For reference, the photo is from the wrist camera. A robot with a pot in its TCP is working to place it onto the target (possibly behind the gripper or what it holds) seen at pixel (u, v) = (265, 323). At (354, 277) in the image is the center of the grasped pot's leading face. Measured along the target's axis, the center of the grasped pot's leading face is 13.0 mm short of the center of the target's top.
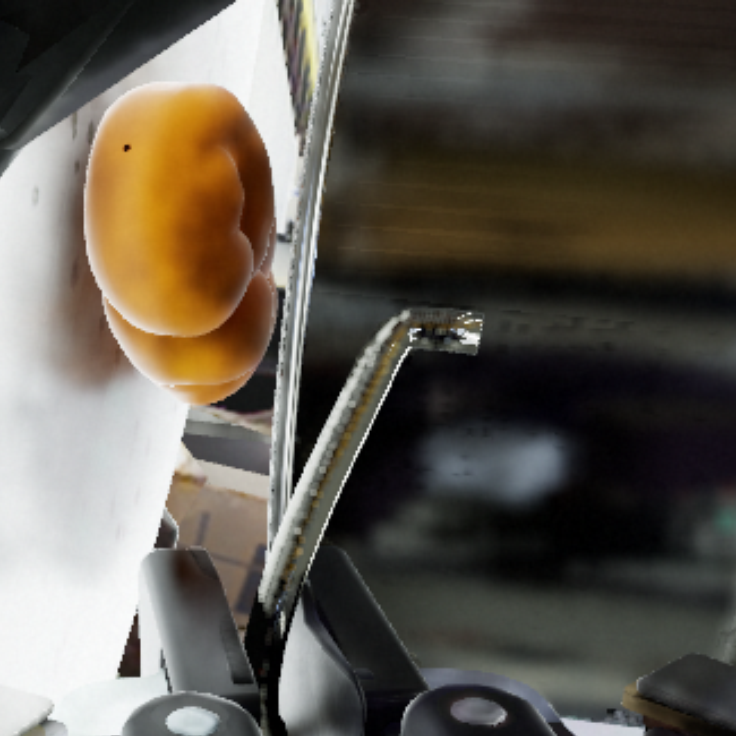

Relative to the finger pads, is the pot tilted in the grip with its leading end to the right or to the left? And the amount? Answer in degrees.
Left, 68°

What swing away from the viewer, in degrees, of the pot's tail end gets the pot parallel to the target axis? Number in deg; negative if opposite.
+1

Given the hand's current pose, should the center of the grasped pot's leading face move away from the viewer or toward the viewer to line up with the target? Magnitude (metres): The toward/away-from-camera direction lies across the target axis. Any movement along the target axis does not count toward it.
Hard to tell from this view: probably between 0.0030 m toward and 0.0070 m away. A closer look or another angle would help.

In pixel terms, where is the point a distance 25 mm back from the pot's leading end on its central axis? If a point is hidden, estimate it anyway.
(528, 293)

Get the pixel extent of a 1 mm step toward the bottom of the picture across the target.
6.5

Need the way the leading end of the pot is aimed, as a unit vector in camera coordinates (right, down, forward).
[-0.95, -0.14, 0.29]

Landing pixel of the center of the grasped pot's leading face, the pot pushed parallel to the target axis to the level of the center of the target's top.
(268, 268)

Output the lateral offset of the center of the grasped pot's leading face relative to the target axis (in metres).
0.0093 m
